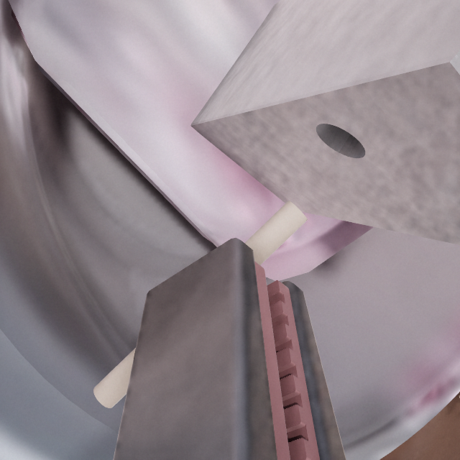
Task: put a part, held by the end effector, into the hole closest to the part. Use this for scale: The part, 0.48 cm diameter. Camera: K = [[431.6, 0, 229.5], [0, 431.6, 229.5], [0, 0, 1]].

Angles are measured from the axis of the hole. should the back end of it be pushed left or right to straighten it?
right
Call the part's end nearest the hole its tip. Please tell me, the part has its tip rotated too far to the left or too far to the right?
Too far to the right.
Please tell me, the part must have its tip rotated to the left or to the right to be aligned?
To the left.
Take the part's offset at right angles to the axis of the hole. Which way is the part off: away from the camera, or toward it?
toward
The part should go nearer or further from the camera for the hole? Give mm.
Further, 1 mm.
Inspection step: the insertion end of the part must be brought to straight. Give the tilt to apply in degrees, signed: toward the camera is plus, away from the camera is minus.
-5°
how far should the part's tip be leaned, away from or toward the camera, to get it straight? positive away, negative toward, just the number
+5°
